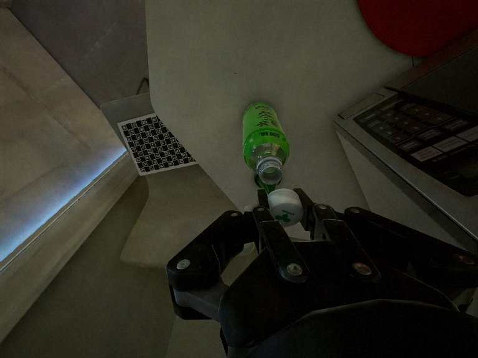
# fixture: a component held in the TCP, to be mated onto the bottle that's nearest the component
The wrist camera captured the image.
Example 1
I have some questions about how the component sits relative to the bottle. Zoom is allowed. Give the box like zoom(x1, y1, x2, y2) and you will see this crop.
zoom(220, 130, 330, 240)
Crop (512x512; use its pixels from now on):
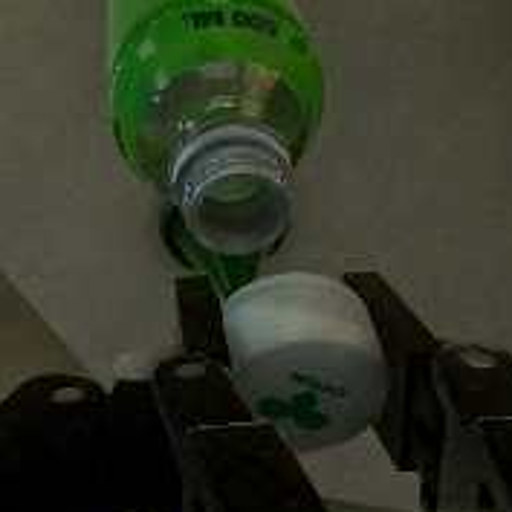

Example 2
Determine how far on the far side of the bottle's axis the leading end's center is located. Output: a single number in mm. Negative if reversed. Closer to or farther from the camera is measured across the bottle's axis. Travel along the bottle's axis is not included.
-11.2

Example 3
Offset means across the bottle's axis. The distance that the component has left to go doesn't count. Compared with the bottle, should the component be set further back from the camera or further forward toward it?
Further back

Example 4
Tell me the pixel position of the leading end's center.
(287, 331)

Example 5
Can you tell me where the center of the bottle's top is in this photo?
(239, 215)

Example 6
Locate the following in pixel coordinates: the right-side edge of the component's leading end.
(368, 315)

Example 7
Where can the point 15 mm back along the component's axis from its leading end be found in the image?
(302, 391)

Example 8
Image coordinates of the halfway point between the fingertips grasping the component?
(274, 320)

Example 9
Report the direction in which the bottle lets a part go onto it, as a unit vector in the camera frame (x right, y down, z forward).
[0.02, -0.59, 0.80]

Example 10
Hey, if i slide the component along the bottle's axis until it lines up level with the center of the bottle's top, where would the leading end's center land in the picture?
(249, 174)

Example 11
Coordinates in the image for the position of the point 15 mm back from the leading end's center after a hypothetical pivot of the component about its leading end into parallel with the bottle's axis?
(301, 391)

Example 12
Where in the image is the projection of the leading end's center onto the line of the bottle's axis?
(272, 376)
